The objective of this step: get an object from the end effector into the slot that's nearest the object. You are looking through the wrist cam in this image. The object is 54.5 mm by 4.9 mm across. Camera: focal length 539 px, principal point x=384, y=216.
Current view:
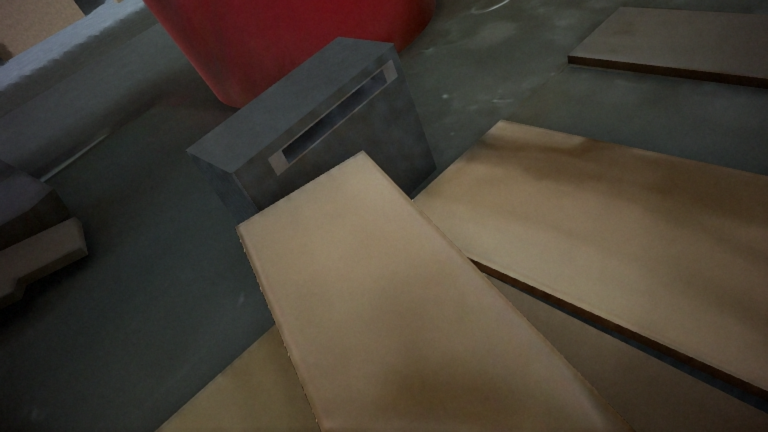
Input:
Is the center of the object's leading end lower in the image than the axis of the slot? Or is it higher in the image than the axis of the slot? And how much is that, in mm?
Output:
32.3 mm lower
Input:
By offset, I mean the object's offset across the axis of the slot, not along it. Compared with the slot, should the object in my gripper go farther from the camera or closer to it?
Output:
It should go farther from the camera.
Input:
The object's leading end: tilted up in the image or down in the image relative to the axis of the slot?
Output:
Up
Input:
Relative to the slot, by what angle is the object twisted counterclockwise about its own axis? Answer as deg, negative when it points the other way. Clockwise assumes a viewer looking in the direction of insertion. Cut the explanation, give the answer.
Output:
1
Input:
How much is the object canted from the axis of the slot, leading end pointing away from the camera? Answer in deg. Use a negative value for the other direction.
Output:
11
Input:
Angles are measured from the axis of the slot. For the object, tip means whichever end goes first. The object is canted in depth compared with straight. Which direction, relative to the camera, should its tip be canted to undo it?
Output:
Toward the camera
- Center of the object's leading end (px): x=302, y=192
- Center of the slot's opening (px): x=337, y=114
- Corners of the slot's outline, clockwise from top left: x=281, y=150, x=382, y=68, x=387, y=82, x=289, y=164
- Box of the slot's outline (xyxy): [281, 68, 387, 164]
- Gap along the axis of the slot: 11.3 mm
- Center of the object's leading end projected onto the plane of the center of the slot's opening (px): x=285, y=184
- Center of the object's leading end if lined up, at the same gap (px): x=355, y=119
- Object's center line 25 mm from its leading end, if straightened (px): x=344, y=212
